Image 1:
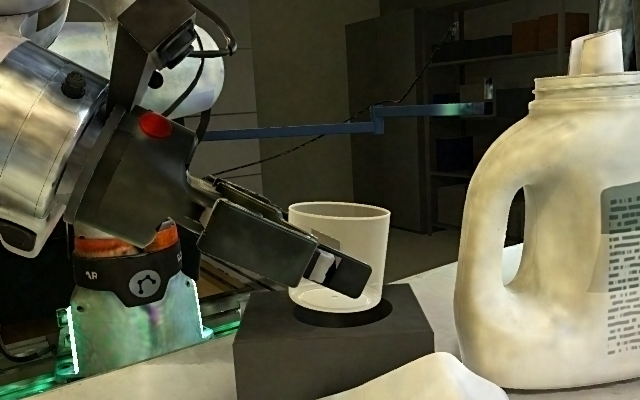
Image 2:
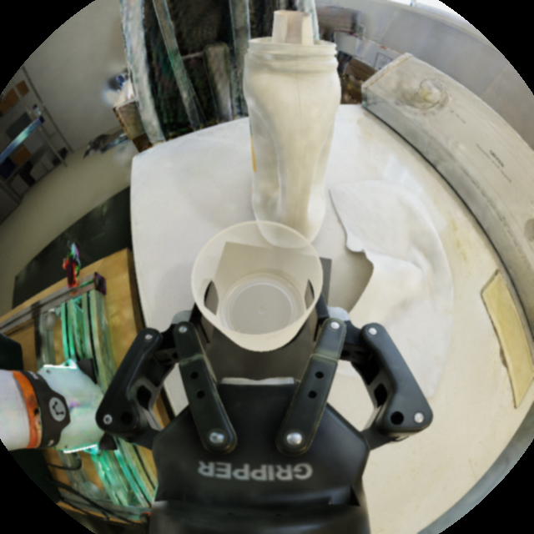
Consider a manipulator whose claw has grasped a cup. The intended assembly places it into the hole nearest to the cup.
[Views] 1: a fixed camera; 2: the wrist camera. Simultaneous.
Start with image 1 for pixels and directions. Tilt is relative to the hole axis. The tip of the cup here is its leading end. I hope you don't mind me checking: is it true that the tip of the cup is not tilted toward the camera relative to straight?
No
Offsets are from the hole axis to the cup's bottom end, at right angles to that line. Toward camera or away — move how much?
2.2 mm toward the camera.
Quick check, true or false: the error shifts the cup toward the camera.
False
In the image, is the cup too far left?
Yes
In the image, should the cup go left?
No
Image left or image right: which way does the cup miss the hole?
Image left
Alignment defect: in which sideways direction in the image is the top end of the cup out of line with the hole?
Right
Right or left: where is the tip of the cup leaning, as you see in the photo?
left
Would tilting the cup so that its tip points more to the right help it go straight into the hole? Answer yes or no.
yes
